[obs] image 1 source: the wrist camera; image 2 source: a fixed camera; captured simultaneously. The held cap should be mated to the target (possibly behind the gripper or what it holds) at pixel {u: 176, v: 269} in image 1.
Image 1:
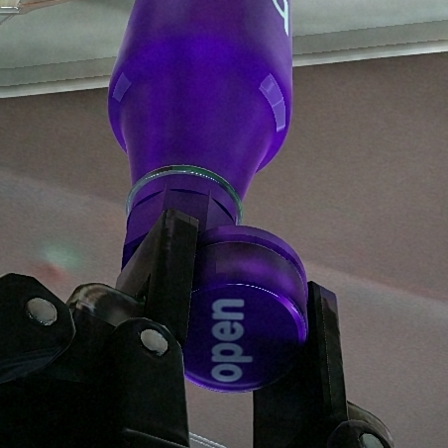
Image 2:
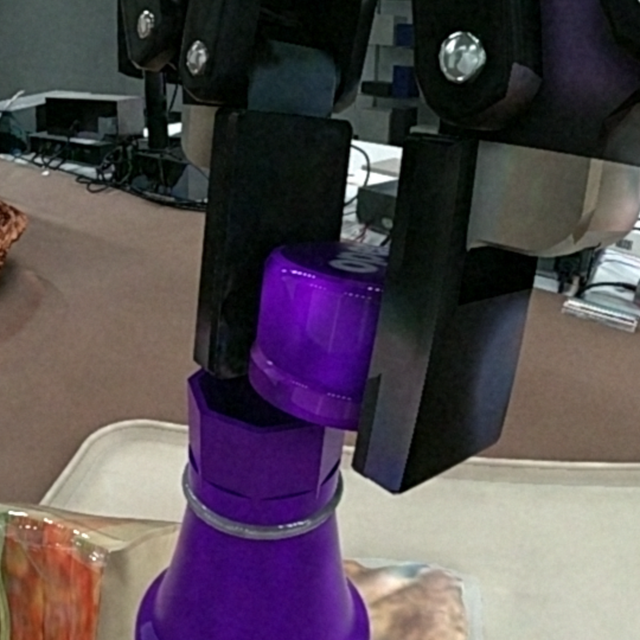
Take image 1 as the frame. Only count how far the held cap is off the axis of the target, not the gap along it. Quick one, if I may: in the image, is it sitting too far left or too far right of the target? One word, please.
right

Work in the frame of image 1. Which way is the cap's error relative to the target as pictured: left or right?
Right

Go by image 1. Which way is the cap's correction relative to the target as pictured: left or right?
Left

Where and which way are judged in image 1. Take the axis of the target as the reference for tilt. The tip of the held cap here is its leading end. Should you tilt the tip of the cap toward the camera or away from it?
toward

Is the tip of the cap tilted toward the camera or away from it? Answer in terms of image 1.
away
